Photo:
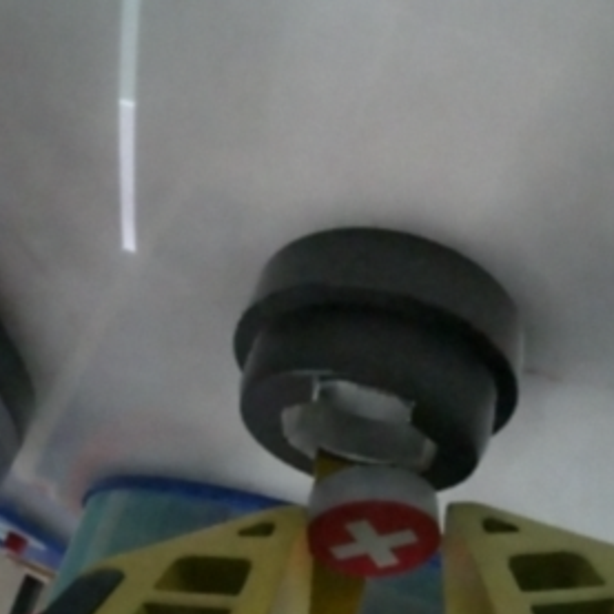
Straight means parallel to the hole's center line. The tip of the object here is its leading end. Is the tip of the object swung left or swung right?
It's swung left.
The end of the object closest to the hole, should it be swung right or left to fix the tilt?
It should be swung right.
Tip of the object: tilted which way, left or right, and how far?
11° to the left
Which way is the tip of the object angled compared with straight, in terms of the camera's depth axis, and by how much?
Away from the camera, 16°
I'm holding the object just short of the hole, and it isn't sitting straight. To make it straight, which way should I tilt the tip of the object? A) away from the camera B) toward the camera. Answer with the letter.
B
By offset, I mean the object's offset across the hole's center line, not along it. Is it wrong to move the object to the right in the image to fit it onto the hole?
Yes
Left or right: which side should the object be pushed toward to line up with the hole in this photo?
left
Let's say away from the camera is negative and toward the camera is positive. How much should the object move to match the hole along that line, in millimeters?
+6.7 mm
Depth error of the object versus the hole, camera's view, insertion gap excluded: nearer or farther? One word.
farther
